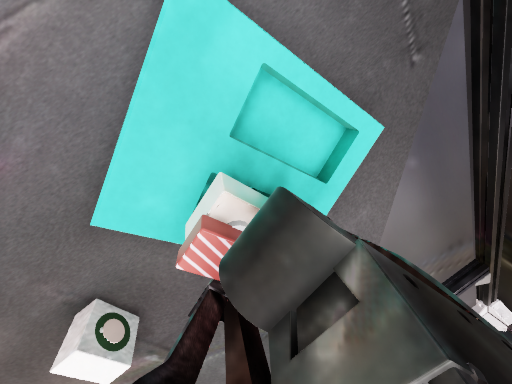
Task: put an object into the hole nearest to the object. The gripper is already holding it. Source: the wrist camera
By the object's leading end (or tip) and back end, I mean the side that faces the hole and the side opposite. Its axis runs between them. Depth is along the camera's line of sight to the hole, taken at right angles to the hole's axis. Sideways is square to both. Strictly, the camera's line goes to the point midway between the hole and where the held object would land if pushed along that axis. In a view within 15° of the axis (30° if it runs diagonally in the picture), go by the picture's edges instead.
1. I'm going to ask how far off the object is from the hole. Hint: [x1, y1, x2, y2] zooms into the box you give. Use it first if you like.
[150, 110, 370, 330]
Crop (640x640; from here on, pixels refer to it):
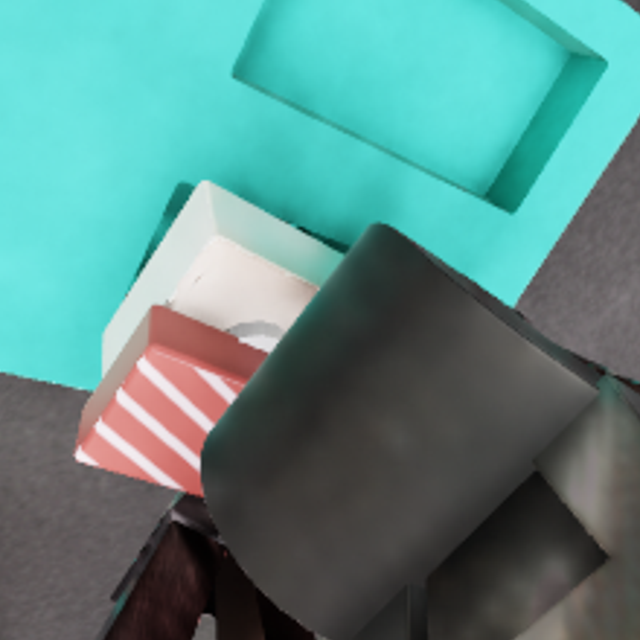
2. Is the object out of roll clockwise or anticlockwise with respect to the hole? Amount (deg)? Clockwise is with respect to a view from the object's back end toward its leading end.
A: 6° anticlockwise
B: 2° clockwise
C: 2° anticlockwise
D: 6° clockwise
D
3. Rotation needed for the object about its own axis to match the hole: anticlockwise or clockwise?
anticlockwise
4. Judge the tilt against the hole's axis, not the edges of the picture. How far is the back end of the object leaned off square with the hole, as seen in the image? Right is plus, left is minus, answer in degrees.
-7°
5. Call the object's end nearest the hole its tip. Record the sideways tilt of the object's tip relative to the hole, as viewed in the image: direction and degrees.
Right, 7°
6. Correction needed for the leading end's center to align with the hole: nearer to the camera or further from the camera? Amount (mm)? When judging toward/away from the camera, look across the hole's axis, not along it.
4.3 mm further
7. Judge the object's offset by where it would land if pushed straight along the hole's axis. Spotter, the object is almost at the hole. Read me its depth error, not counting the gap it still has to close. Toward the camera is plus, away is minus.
+4.3 mm
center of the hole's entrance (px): [299, 316]
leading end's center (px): [311, 330]
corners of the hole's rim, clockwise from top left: [179, 179], [466, 291], [386, 416], [100, 346]
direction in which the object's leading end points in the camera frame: [-0.19, -0.48, 0.86]
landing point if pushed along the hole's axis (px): [294, 300]
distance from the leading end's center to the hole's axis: 4.4 mm
